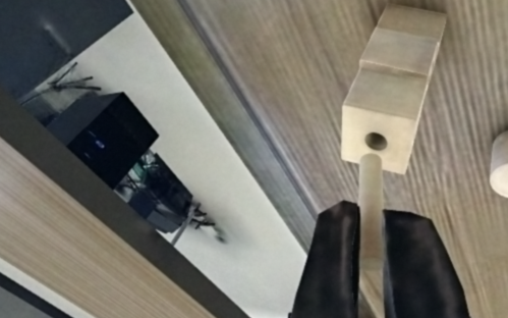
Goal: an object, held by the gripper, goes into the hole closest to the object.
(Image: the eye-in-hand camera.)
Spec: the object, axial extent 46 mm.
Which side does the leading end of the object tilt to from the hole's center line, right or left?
Left

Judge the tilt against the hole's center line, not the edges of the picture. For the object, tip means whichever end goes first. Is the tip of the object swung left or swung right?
It's swung left.

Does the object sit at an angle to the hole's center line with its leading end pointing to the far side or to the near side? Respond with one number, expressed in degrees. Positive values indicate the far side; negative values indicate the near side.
4

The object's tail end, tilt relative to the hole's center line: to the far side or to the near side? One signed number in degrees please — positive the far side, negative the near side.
-4

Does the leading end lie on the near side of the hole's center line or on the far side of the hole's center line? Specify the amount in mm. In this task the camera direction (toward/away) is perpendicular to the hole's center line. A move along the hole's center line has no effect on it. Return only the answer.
Near side, 0.5 mm

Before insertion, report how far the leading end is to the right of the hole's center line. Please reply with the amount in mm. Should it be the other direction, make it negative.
0.6
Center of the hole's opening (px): (375, 141)
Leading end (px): (370, 160)
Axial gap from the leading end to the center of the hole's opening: 11.2 mm
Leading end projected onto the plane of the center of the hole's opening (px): (377, 141)
